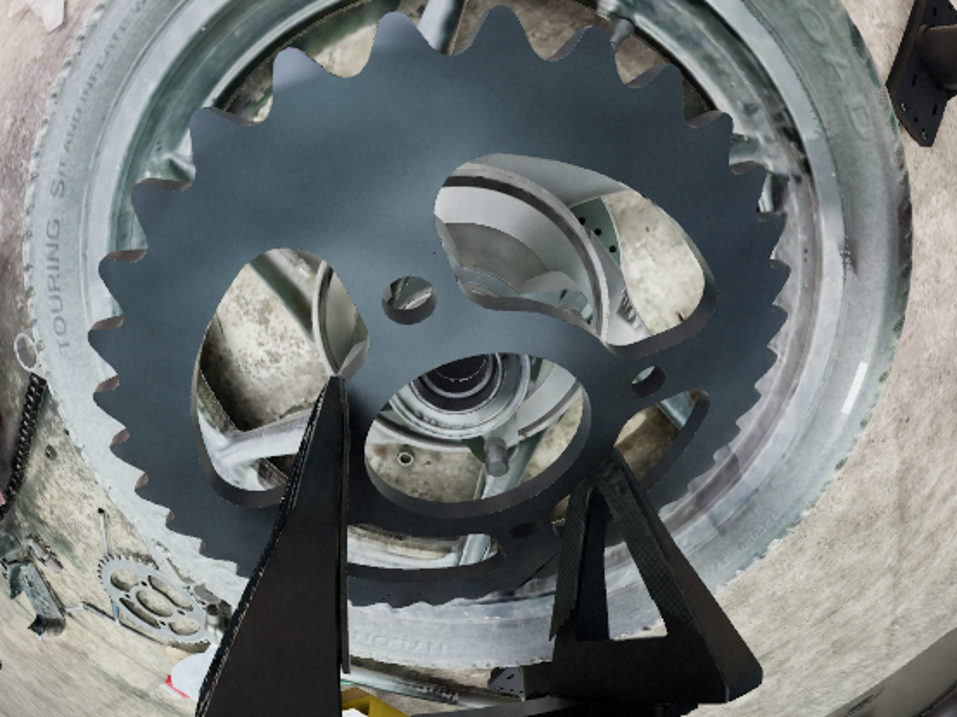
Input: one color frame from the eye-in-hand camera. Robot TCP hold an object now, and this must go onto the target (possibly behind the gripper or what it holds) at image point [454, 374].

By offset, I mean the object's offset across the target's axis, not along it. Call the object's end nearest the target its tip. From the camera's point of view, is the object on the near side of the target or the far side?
The near side.
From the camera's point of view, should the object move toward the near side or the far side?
Toward the far side.
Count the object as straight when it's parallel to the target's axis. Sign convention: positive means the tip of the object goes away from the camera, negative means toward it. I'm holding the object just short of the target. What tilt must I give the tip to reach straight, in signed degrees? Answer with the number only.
15
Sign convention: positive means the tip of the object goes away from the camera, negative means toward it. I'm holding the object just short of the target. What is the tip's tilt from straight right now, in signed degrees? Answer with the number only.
-15
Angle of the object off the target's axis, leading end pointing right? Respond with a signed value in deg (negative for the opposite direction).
-13
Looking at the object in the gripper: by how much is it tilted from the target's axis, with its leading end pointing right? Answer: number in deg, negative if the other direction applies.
-13
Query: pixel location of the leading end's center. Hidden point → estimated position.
(477,433)
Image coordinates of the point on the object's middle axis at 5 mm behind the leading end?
(481,446)
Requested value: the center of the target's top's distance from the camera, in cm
16.5 cm
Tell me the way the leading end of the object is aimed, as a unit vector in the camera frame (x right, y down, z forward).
[-0.25, -0.67, 0.70]
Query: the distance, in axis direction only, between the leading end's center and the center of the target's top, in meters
0.0486 m
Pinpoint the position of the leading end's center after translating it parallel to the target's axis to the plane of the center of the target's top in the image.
(475,363)
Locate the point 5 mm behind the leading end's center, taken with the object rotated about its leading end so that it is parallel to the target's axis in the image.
(477,443)
